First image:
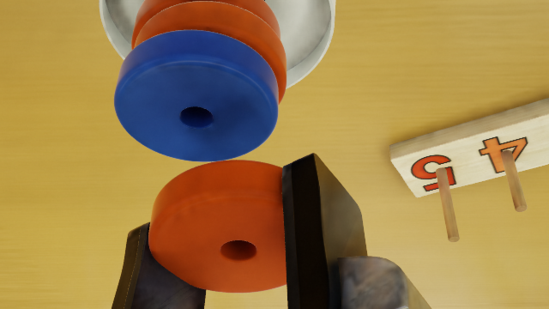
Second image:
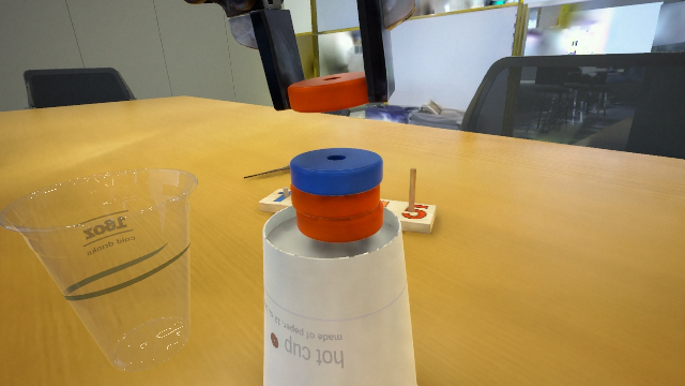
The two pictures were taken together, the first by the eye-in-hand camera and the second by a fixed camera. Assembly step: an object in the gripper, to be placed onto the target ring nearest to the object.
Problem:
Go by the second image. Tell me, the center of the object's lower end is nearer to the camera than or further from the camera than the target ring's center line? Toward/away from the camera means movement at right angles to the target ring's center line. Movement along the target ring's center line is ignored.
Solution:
further

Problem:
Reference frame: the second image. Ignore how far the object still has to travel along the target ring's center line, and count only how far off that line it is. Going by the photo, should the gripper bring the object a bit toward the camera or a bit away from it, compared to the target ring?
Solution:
A bit toward the camera, 13.4 mm.

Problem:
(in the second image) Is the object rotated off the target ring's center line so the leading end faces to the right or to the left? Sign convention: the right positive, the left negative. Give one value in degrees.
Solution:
7

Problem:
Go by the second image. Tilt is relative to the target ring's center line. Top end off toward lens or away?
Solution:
toward

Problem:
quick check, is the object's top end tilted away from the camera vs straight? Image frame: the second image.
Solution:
no
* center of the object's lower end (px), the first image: [239, 213]
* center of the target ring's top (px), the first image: [196, 118]
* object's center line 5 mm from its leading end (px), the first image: [238, 232]
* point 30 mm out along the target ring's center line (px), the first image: [184, 235]
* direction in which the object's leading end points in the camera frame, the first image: [-0.03, -0.73, 0.68]
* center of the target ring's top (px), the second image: [336, 157]
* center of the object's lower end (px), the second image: [336, 103]
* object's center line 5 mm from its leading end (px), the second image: [334, 90]
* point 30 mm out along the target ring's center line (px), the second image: [332, 78]
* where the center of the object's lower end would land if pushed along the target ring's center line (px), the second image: [337, 149]
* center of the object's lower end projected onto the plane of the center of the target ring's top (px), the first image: [242, 142]

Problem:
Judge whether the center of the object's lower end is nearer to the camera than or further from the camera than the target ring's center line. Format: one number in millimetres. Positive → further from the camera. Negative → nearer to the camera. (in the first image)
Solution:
7.7

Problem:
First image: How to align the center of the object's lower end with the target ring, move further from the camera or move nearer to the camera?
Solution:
nearer
